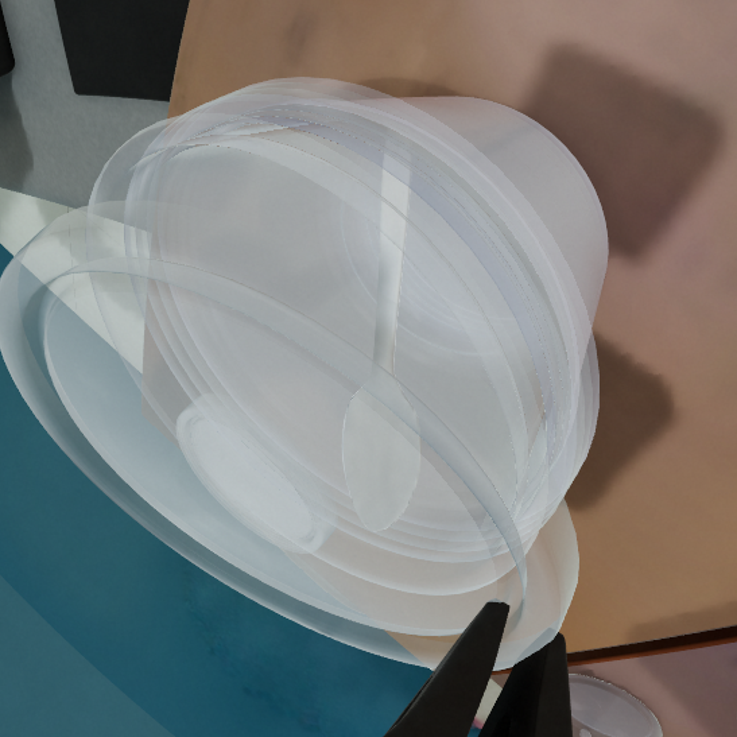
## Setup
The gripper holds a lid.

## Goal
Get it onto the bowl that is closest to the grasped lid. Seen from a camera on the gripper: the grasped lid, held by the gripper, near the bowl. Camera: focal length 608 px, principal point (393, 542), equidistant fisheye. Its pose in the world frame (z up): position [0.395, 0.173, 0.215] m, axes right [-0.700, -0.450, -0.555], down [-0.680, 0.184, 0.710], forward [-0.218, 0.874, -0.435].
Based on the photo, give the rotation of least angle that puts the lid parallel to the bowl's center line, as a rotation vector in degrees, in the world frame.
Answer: [0, 9, 0]
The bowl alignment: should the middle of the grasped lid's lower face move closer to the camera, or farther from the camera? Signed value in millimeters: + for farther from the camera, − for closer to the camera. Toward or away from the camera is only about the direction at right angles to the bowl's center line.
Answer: 3.4
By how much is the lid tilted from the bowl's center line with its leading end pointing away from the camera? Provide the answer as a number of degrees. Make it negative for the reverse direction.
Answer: 1
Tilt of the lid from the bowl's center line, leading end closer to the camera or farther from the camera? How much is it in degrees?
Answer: farther, 1 degree
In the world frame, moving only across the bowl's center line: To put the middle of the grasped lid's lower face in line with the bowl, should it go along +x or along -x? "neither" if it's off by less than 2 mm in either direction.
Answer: +x
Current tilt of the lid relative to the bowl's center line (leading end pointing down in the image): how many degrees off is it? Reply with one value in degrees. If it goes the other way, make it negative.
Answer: -9
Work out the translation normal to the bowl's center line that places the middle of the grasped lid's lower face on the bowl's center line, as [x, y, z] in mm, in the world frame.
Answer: [10.2, 2.9, 0.0]
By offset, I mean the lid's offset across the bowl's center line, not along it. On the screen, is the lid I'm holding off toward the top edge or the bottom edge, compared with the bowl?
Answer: bottom
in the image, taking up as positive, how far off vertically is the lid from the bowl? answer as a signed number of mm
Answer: -10.1 mm
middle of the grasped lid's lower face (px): (261, 480)
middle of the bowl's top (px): (267, 402)
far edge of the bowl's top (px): (206, 474)
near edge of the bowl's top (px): (420, 241)
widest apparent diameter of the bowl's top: 577 px
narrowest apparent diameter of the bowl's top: 310 px
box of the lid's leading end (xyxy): [17, 201, 577, 644]
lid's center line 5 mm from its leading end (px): (247, 501)
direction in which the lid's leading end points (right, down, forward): [0.43, -0.81, 0.40]
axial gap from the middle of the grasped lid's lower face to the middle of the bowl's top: 14.3 mm
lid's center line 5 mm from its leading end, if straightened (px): (244, 498)
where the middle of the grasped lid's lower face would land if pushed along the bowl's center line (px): (308, 432)
